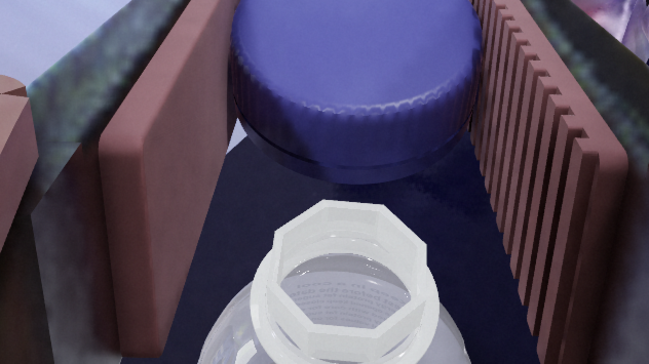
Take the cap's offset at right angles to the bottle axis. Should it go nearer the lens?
Yes
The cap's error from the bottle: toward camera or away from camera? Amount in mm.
Away from camera, 6.9 mm.
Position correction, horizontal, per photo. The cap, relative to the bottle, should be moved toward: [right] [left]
Right
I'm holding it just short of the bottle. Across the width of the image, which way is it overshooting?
To the left.
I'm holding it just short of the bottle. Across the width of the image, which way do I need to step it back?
To the right.
